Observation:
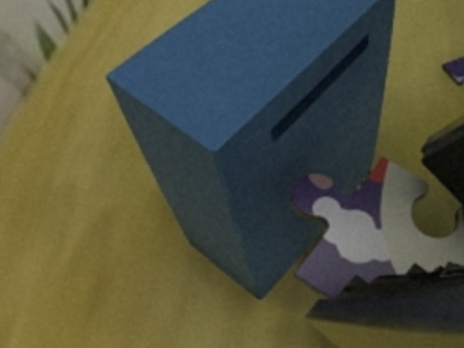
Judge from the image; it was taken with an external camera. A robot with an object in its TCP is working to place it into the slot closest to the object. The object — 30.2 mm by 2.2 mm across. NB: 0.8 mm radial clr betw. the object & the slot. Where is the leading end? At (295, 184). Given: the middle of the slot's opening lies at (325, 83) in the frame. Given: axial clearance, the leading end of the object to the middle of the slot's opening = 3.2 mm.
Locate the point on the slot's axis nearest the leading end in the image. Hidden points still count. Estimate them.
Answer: (340, 90)
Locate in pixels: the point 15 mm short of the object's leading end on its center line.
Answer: (362, 226)
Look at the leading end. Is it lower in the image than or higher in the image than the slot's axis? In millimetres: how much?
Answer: lower, 19.4 mm
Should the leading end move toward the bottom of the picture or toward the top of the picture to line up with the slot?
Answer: up
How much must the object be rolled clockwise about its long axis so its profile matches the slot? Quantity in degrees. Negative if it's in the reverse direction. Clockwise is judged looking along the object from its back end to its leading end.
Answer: -2
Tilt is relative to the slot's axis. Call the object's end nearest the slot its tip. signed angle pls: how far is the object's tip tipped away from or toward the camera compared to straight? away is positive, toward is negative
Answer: -5°
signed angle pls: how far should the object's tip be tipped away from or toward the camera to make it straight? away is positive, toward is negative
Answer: +5°
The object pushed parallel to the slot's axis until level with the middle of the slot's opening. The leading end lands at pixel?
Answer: (282, 176)
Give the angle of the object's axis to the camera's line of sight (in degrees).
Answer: 74°
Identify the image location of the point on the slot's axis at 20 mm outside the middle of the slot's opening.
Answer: (421, 131)
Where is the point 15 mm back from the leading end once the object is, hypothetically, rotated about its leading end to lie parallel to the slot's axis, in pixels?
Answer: (361, 225)
